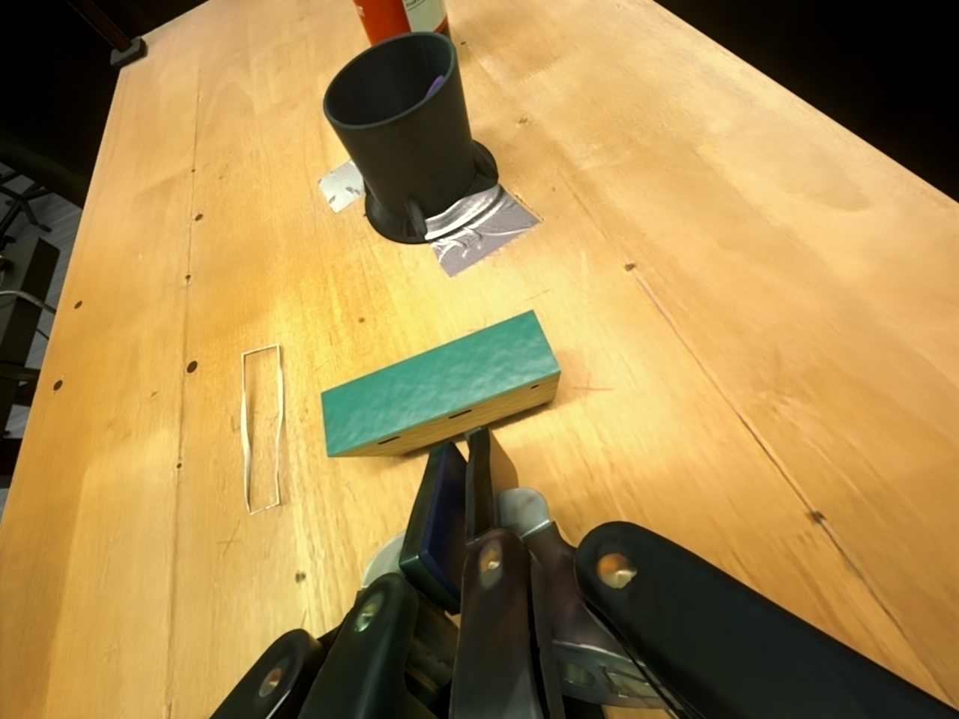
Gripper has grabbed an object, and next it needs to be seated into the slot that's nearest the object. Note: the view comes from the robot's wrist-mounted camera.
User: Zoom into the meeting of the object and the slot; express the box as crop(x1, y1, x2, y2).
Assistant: crop(420, 360, 520, 460)
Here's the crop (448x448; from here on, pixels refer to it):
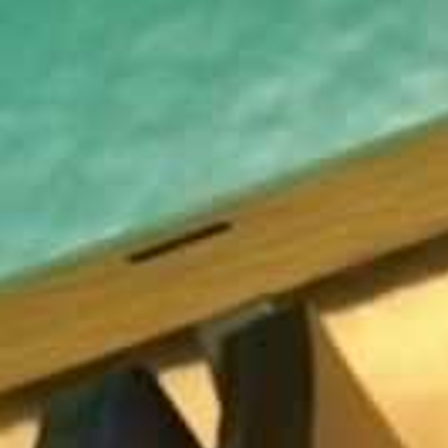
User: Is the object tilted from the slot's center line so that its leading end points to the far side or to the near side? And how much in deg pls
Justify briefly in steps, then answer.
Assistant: If it were straight, the object would be seen about 81° from end-on
It's seen about 80° from end-on
Its back end leans 81 - 80 = 1° to the near side, so its leading end points to the far side
Answer: 1 degree to the far side
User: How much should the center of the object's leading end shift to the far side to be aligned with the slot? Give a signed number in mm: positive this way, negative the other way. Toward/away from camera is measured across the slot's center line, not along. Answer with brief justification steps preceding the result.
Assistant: Leading end at (235, 305), slot at (178, 242)
Gap along the axis ≈ 7.1 mm
Pushed straight in, it lands at (210, 223)
Its miss has a component of 9.5 px to the near side
Scale that way ≈ 2.57 px/mm
Offset = 9.5 / 2.57 = 3.7 mm
Answer: 3.7
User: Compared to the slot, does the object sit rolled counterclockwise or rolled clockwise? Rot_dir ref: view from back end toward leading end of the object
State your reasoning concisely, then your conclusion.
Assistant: Across its leading end, its midline runs from (198, 322) to (273, 288)
Matched to the slot, that would run from (190, 321) to (281, 289)
So it's rolled about 22° counterclockwise
Answer: Counterclockwise
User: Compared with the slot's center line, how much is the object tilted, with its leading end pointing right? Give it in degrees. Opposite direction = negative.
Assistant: 1
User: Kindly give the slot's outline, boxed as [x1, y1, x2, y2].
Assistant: [121, 220, 235, 264]
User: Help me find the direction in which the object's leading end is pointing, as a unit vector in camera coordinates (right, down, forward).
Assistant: [-0.29, -0.87, 0.39]
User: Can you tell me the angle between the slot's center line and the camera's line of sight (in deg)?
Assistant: 78
